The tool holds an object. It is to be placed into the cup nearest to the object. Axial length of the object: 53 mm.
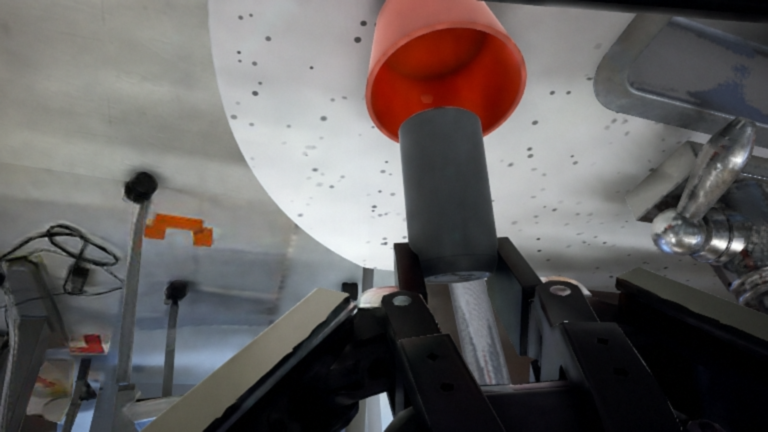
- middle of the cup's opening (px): (445, 94)
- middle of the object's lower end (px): (438, 123)
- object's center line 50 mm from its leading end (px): (455, 267)
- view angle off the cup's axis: 41.9°
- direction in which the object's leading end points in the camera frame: [-0.07, -0.96, 0.28]
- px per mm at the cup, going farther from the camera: 2.1
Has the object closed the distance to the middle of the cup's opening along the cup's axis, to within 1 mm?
no
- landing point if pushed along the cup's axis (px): (433, 96)
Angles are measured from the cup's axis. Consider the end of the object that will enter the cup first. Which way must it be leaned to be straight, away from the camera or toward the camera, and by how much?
Away from the camera, 19.2°
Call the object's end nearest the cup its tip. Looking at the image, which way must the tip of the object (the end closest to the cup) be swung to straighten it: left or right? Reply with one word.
left
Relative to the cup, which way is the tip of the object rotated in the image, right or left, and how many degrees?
Right, 5.1 degrees
